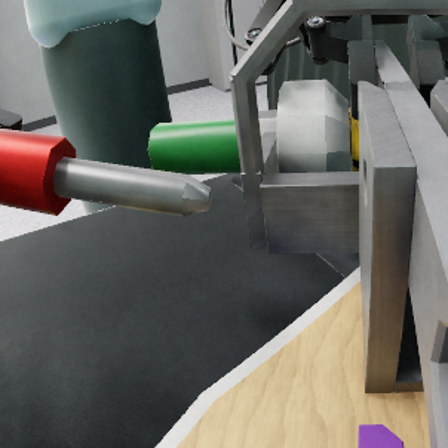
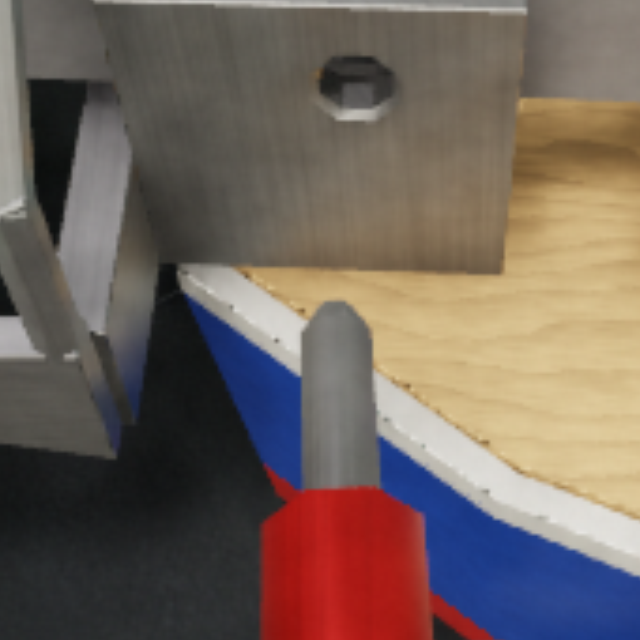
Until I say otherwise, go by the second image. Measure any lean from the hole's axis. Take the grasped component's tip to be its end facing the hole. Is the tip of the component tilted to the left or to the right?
The tip is tilted to the left.
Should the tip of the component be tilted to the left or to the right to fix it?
The tip should be tilted to the right.
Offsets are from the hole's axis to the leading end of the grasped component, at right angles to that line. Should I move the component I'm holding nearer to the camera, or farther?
I should move it nearer.
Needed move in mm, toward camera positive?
2.3 mm
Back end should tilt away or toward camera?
away
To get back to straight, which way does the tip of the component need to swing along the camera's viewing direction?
Toward the camera
